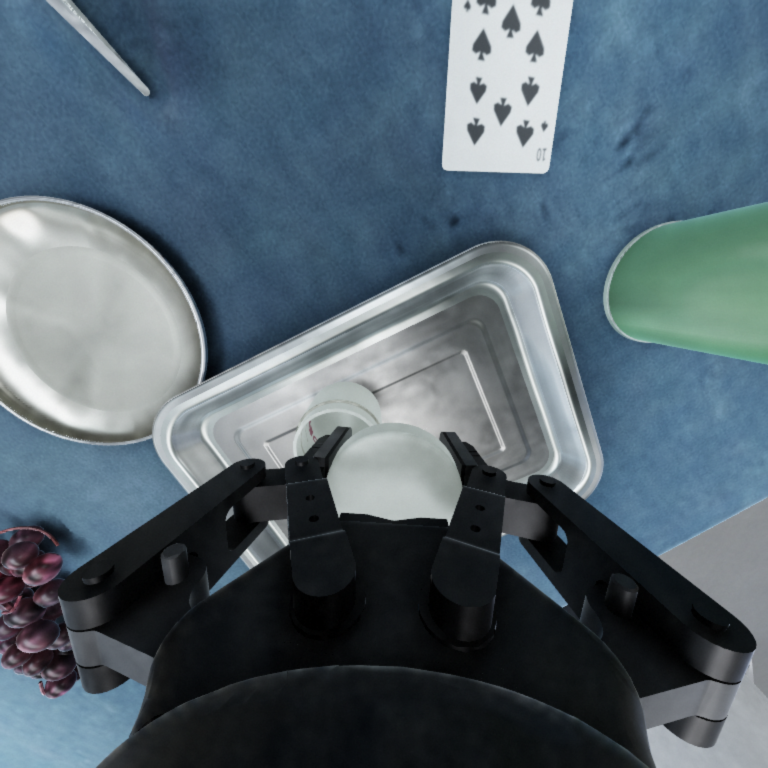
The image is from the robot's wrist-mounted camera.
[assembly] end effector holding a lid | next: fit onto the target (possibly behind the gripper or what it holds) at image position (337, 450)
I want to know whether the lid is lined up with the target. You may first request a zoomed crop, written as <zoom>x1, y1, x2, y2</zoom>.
<zoom>240, 330, 550, 640</zoom>
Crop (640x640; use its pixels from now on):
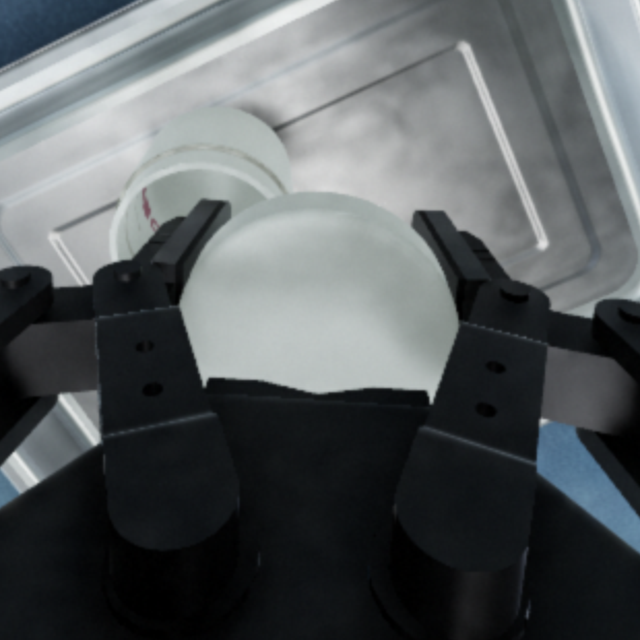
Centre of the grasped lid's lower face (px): [317, 314]
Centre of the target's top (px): [201, 247]
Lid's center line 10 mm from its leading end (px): [316, 344]
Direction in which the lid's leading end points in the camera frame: [0.05, -0.23, 0.97]
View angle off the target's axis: 30°
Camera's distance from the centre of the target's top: 15.9 cm
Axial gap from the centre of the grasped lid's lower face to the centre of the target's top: 29.8 mm
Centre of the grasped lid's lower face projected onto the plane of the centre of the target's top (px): [309, 241]
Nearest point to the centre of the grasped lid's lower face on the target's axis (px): [184, 323]
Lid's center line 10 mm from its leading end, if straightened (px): [320, 347]

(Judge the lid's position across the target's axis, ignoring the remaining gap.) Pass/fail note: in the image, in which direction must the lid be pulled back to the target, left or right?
Left

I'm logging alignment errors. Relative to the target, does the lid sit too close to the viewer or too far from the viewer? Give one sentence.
It sits too close to the viewer.

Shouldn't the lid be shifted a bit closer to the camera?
No

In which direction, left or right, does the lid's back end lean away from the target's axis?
Left

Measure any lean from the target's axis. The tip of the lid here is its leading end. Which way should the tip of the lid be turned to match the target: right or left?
Left
